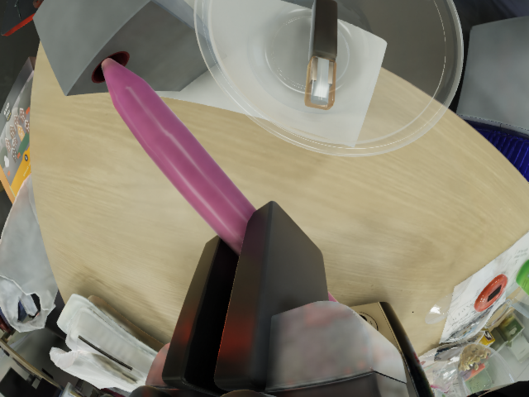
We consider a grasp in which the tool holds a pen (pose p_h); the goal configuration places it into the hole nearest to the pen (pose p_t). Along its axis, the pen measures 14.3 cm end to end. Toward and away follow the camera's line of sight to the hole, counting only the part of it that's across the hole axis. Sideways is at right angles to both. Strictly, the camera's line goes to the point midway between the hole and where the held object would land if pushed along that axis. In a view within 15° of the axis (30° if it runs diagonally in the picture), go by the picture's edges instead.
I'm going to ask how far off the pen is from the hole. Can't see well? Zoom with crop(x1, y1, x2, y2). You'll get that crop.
crop(0, 0, 200, 200)
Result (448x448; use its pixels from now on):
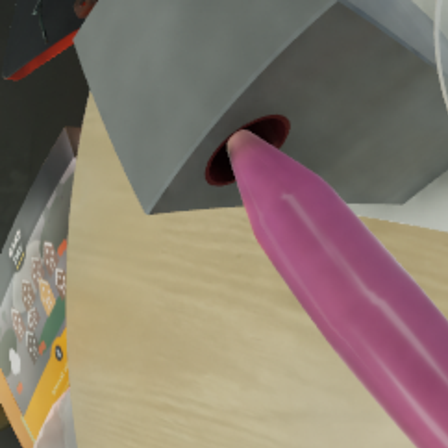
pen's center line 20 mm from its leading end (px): (324, 255)

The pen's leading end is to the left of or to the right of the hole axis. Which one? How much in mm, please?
0.4 mm left

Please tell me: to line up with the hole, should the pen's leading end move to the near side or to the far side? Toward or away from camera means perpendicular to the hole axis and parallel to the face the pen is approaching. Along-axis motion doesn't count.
far side
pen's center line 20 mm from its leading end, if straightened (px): (316, 269)
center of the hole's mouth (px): (247, 151)

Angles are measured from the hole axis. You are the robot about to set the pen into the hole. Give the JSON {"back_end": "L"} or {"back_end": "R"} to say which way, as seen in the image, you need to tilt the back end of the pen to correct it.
{"back_end": "L"}

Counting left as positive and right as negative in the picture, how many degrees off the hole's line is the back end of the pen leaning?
-4°
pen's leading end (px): (235, 137)
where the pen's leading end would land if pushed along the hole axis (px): (227, 122)
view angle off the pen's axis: 52 degrees
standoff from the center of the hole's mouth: 2.7 mm

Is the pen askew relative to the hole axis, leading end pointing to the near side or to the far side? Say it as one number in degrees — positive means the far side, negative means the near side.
6

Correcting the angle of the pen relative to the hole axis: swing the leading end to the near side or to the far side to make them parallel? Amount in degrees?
6 degrees to the near side
